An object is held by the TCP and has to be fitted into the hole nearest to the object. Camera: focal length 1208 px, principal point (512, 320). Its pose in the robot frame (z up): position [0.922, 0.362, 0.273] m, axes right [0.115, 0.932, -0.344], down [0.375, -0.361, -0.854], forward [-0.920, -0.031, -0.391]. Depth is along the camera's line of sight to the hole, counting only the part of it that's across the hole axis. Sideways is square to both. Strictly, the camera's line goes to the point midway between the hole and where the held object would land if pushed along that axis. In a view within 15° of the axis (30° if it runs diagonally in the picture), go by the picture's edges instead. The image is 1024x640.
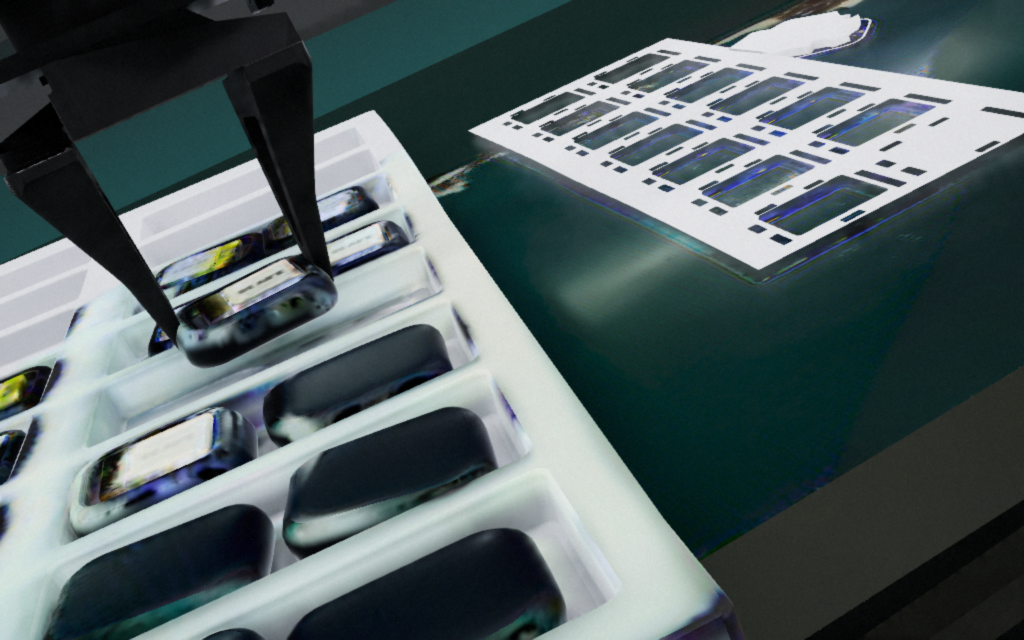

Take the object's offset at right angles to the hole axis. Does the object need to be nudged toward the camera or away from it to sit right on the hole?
Toward it
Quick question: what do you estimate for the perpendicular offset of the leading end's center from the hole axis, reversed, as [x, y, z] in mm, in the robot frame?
[3.7, -0.4, 0.0]
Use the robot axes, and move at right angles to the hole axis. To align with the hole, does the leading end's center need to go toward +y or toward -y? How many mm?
-y, 0.4 mm
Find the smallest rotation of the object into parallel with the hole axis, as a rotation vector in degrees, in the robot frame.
[0, 1, 0]
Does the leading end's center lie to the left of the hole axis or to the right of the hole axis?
Right
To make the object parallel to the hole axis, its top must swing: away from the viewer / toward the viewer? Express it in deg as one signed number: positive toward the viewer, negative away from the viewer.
0.6
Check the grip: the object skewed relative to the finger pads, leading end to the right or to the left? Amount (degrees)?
Left, 0.3°
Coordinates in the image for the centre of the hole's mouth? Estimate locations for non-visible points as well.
(263, 341)
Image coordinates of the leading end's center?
(261, 327)
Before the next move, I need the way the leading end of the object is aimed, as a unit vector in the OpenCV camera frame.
[0.34, 0.86, 0.38]
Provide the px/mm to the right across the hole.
3.2
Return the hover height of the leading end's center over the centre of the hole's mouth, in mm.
3.3 mm
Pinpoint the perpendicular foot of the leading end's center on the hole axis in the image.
(259, 332)
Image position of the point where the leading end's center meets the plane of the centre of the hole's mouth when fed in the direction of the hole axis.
(265, 336)
